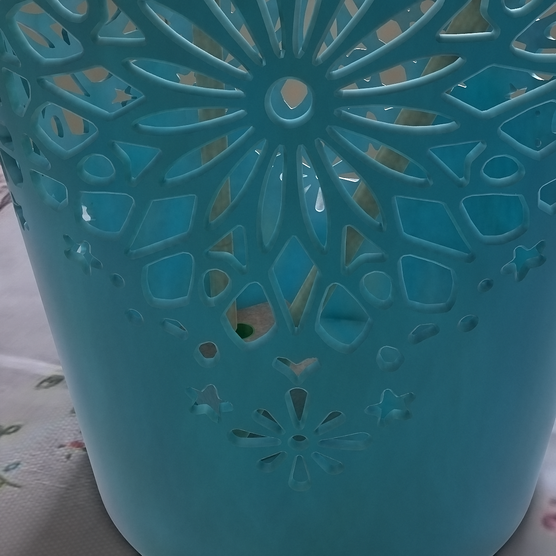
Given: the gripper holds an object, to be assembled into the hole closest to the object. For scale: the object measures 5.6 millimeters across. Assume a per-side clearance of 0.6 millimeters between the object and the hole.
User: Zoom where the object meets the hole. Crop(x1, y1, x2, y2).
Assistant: crop(160, 260, 270, 370)
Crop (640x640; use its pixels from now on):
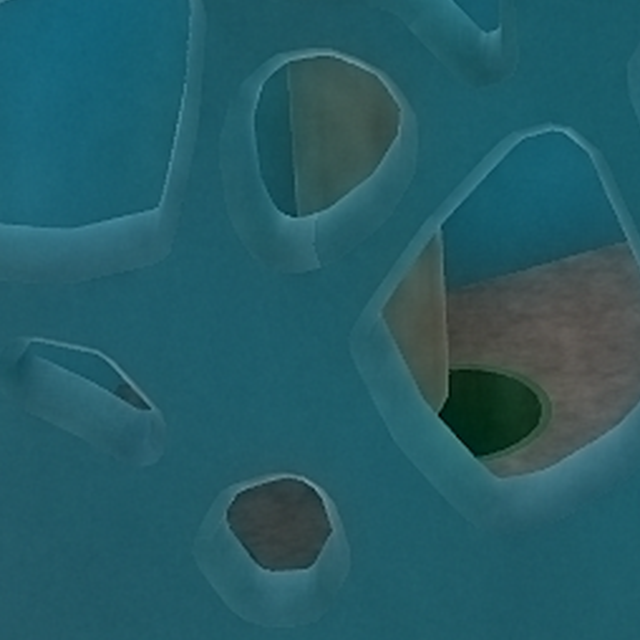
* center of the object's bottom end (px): [381, 412]
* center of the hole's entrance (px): [457, 413]
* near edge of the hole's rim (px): [460, 459]
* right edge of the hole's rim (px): [541, 407]
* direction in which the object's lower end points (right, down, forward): [0.02, 0.87, 0.48]
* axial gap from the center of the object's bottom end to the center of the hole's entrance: 1.3 mm
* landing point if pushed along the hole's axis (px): [383, 439]
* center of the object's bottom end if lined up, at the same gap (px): [455, 386]
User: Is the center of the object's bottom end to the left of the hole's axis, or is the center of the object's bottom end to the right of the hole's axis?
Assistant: left
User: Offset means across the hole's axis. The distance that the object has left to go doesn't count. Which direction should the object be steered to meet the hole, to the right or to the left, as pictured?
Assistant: It should be steered to the right.
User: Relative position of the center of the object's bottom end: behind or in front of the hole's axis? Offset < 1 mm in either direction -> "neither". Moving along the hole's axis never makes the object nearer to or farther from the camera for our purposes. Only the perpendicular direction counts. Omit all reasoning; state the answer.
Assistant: in front
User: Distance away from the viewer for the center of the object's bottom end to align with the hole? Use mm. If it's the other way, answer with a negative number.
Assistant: 1.6
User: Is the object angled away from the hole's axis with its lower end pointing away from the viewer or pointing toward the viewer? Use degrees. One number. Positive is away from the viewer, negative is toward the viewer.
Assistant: 0.8
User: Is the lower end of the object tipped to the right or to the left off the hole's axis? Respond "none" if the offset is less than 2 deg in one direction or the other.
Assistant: none
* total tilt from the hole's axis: 0.9 deg
